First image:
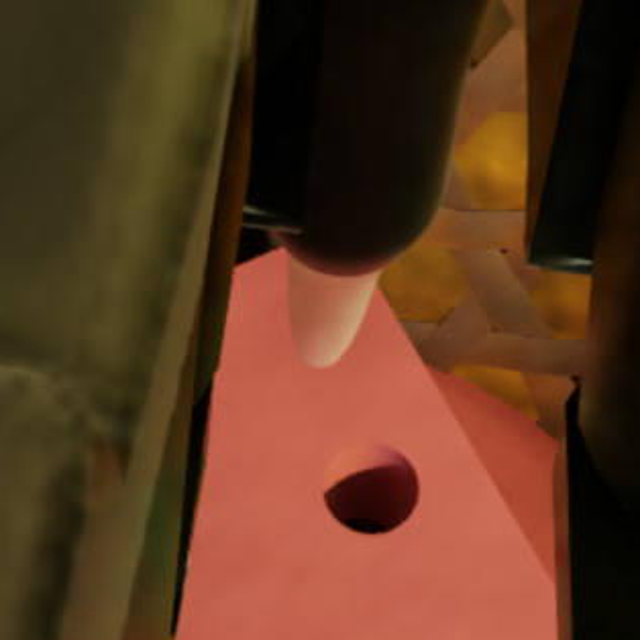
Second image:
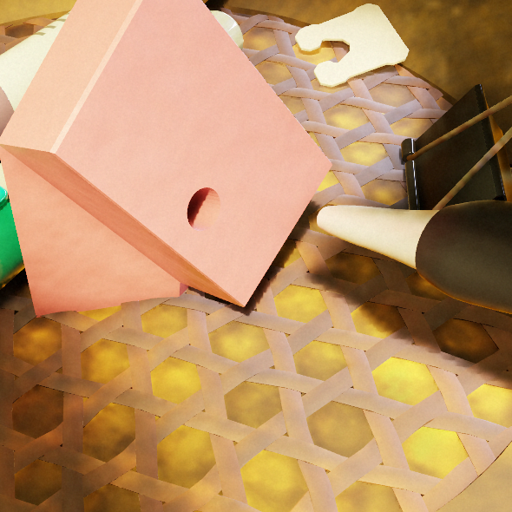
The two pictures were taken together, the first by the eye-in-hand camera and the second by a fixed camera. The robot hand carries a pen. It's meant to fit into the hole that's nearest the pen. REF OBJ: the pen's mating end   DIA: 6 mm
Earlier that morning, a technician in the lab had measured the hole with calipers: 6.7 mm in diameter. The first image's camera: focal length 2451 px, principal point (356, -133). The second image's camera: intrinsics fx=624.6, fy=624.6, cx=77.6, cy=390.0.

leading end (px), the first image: (318, 348)
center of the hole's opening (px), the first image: (370, 487)
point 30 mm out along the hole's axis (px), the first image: (403, 280)
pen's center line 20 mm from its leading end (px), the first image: (347, 187)
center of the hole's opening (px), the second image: (203, 209)
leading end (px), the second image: (323, 217)
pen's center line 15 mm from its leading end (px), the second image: (422, 239)
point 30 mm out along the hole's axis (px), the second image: (364, 246)
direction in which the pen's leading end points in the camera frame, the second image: [-0.46, -0.39, 0.80]
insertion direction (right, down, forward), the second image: [-0.48, -0.38, 0.79]
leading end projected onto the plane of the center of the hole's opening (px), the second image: (225, 197)
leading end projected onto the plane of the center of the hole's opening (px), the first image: (305, 478)
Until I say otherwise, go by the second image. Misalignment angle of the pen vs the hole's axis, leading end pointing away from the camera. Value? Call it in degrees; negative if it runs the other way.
+1.6
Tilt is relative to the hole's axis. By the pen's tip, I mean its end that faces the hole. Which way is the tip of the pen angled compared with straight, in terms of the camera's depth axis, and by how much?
Away from the camera, 1.6°
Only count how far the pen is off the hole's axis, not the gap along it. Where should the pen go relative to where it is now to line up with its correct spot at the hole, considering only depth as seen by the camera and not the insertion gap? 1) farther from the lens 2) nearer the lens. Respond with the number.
2
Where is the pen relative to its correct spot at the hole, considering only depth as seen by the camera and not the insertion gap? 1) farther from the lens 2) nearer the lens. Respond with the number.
1
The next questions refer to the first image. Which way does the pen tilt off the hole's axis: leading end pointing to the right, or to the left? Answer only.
left
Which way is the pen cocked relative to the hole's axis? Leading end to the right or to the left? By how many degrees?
1.9° left
